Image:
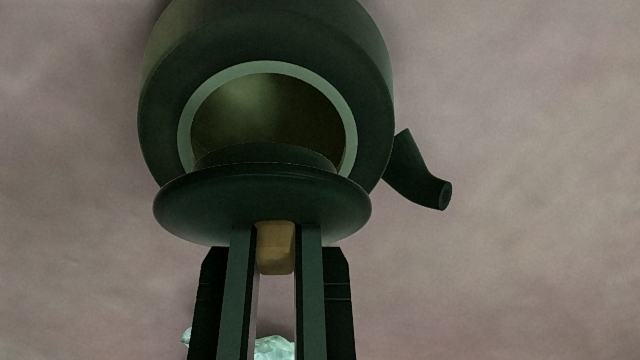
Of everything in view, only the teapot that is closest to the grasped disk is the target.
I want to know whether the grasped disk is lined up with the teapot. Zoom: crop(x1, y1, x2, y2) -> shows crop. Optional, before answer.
crop(50, 0, 410, 360)
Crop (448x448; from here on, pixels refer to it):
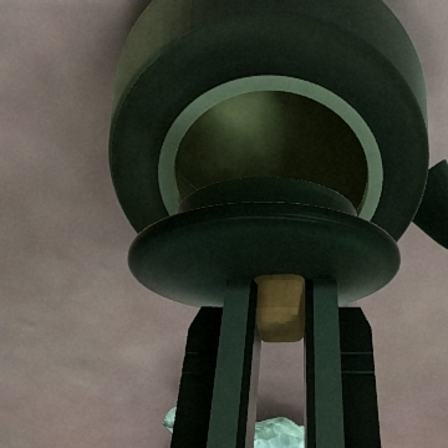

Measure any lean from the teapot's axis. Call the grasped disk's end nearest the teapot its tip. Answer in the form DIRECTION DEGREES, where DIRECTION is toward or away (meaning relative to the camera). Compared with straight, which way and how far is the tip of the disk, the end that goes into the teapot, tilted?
toward 32

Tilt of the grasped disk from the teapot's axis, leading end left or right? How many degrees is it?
Left, 1 degree

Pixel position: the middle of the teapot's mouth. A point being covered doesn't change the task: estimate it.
(272, 183)

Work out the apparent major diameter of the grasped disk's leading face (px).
182 px

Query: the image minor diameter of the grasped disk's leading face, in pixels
80 px

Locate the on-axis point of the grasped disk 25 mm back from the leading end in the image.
(266, 324)

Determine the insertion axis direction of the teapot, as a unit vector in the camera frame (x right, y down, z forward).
[-0.07, -0.54, 0.84]

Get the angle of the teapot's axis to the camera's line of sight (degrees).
29 degrees

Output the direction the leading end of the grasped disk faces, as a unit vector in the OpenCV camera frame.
[-0.04, -0.90, 0.43]

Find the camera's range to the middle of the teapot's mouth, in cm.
16.1 cm

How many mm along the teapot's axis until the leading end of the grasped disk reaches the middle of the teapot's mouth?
19.0 mm

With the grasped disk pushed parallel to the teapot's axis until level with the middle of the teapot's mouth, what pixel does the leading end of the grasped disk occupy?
(269, 181)

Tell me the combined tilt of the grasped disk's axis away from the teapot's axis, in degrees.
32 degrees
